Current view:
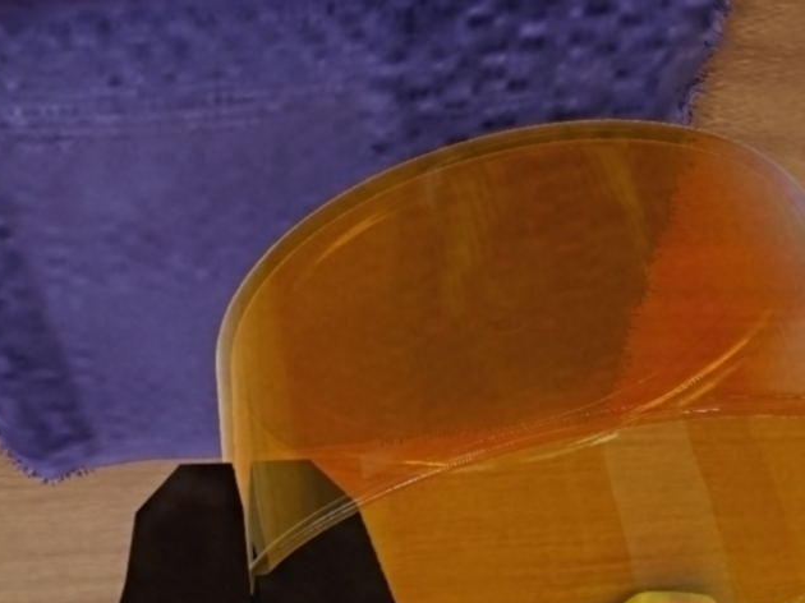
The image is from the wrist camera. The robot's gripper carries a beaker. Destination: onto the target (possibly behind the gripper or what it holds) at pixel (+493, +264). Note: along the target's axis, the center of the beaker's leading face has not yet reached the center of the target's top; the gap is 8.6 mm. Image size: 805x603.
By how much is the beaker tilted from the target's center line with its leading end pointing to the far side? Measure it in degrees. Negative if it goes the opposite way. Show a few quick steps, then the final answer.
Leading end at [509, 319]
30 mm back along its center line: [562, 519]
If it were straight, that would be at [568, 511]
The difference has a component of 6.8 px to the far side
At about 3.58 px/mm, that's 6.8 / 3.58 = 1.9 mm
Its back end leans asin(1.9 / 30) = 4° that way, so its leading end points to the near side
Final answer: -4
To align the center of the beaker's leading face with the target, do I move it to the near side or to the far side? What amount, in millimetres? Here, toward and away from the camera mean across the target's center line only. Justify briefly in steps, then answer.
Leading end at [509, 319], target at [493, 264]
Gap along the axis ≈ 8.6 mm
Pushed straight on, it lands at [494, 271]
Its miss has a component of 7.2 px to the far side
Scale that way ≈ 4.38 px/mm
Offset = 7.2 / 4.38 = 1.6 mm
Final answer: 1.6 mm to the near side
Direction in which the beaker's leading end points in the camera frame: [-0.13, -0.84, 0.52]
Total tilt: 4 degrees
